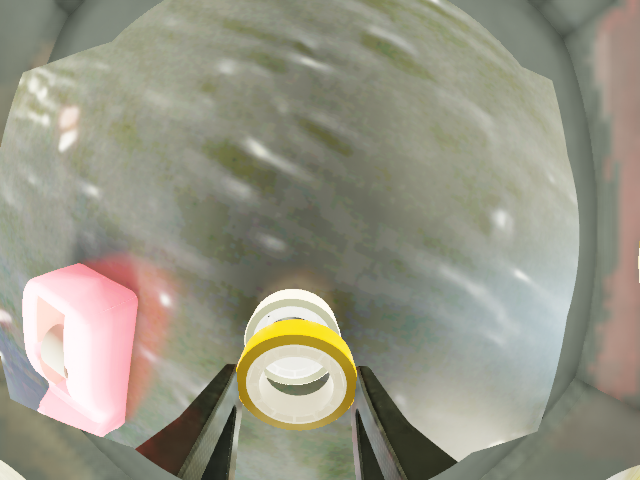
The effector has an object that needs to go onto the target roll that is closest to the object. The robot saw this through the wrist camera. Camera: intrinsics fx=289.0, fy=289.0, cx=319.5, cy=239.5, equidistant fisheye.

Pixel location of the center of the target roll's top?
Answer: [292, 344]
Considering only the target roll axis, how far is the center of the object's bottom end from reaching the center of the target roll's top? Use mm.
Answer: 17.1 mm
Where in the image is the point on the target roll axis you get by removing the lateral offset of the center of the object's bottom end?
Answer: [291, 362]
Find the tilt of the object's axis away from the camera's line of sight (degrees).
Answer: 32°
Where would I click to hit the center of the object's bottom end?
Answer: [297, 369]
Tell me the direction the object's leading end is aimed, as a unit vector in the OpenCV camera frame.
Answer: [-0.04, -0.11, 0.99]
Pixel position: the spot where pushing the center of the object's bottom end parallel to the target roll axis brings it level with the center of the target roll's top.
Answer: [297, 351]
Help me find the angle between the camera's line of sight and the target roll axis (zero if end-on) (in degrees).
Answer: 23°
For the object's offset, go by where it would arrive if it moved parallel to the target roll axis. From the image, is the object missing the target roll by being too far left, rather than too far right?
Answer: No
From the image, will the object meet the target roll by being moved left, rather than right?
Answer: Yes
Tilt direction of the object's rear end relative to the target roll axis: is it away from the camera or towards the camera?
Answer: Away
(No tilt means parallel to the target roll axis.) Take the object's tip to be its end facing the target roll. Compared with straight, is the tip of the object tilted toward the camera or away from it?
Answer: The tip is tilted 4° toward the camera.
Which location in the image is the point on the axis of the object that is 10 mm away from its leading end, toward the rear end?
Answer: [296, 384]
